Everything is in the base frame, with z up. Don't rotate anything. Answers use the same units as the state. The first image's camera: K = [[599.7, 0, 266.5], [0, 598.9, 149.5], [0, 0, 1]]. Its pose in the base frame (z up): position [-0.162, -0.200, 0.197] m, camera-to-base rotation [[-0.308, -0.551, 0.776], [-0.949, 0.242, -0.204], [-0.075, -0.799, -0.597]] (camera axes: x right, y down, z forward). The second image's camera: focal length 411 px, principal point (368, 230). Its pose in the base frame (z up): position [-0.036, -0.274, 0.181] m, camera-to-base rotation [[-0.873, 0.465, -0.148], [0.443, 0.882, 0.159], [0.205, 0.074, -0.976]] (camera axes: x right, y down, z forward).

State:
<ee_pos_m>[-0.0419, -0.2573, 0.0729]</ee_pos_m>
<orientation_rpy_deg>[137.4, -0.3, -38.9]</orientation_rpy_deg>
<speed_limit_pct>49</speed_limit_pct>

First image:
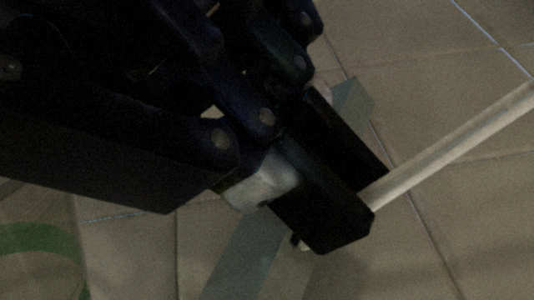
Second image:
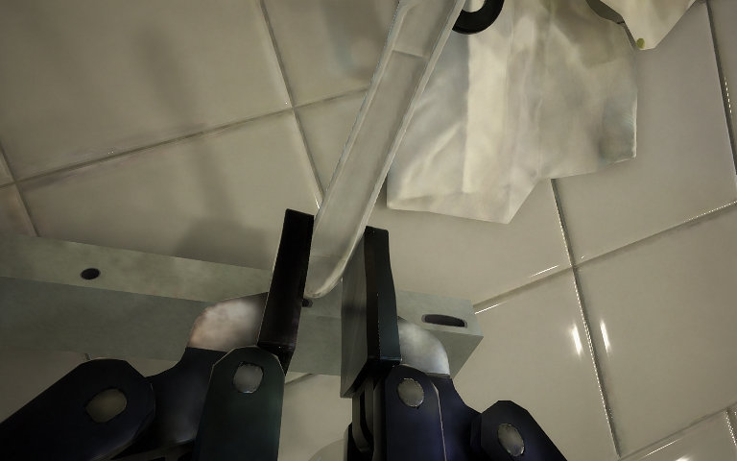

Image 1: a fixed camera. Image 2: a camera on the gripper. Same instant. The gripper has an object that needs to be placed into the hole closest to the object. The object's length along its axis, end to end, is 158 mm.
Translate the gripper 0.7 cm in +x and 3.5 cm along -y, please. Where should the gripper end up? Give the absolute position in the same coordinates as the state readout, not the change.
[-0.0349, -0.2923, 0.0729]

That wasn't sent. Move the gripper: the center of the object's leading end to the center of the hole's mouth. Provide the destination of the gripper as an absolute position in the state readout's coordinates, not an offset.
[-0.0340, -0.2602, 0.0719]

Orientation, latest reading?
[137.4, -0.3, -38.9]
